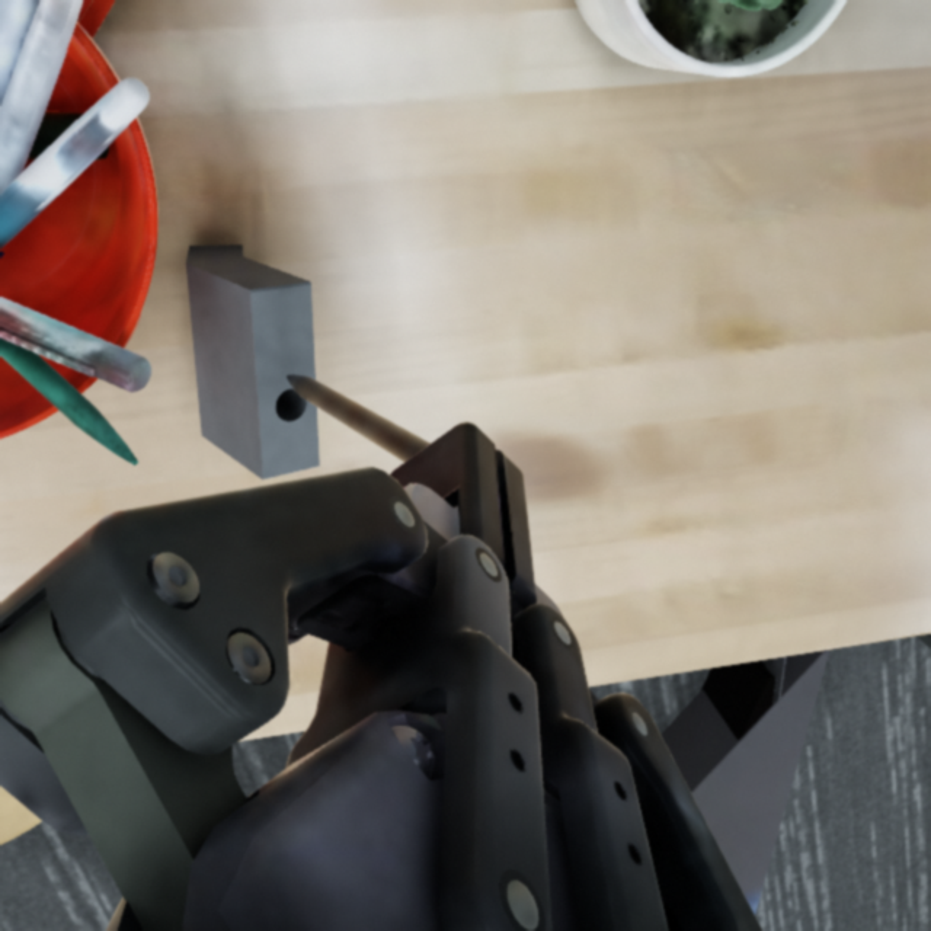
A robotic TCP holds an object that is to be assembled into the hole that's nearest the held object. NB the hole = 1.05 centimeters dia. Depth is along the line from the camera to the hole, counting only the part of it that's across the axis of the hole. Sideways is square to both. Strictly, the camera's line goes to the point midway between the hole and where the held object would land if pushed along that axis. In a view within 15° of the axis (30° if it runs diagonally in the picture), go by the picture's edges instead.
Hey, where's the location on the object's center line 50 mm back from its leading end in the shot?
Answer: [333, 403]
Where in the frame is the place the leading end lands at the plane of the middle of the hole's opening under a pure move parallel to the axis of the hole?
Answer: [285, 375]
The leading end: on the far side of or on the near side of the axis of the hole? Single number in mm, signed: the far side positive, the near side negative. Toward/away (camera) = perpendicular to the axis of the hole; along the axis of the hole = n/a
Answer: -7
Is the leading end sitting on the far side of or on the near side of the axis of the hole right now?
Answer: Near side
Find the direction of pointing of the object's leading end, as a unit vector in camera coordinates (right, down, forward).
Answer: [-0.38, -0.21, 0.90]
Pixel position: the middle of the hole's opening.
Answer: [291, 405]
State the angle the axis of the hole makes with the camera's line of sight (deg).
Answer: 31°
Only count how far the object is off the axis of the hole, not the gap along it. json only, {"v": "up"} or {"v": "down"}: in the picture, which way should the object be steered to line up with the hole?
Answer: {"v": "down"}
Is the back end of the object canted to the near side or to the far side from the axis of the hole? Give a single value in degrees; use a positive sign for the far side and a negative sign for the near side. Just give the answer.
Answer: -15
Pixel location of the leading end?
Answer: [289, 377]
